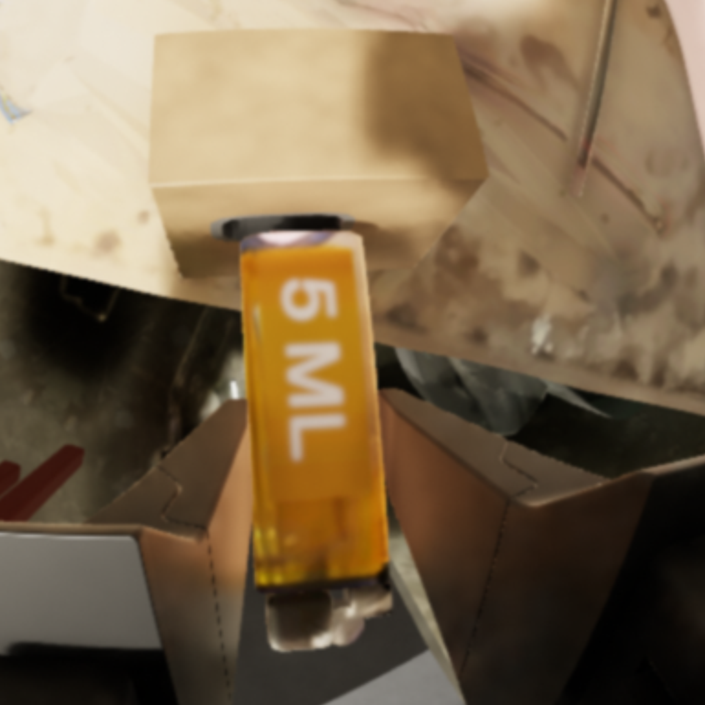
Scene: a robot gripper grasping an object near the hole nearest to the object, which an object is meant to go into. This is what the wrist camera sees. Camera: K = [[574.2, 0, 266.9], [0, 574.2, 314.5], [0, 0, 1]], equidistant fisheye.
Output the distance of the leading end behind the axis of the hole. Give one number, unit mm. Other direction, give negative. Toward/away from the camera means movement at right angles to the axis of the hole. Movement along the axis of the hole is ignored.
-6
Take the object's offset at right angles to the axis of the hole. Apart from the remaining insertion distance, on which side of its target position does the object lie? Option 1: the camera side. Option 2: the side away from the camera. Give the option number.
1
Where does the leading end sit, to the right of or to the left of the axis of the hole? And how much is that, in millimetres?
4 mm right
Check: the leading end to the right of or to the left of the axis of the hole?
right
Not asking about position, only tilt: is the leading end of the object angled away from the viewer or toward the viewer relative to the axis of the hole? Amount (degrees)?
1.8° away
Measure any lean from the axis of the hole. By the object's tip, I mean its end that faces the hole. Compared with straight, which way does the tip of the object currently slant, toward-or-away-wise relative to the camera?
Away from the camera
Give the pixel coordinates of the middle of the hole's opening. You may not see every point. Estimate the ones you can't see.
(282, 227)
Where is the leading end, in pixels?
(300, 240)
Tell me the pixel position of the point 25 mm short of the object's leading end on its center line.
(308, 354)
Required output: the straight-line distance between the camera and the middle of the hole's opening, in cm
13.1 cm
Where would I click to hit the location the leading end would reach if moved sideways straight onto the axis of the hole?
(284, 251)
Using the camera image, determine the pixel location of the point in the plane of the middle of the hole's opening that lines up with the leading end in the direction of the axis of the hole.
(298, 215)
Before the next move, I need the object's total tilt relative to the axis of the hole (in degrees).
1.8
